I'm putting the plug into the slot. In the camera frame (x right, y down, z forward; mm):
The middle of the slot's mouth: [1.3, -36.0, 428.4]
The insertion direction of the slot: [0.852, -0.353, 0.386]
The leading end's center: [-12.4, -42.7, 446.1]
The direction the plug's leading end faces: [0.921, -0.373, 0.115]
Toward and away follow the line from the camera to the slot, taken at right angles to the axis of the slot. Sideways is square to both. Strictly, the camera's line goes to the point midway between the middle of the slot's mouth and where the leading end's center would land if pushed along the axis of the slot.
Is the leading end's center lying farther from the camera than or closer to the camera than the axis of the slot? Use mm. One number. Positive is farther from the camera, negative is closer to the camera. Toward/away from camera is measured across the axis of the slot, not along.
+21.1
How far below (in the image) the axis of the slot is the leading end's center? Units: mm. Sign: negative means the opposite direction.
-9.4
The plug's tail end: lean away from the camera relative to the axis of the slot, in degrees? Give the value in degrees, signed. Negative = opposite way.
+16
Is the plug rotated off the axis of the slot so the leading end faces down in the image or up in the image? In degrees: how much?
up, 1°
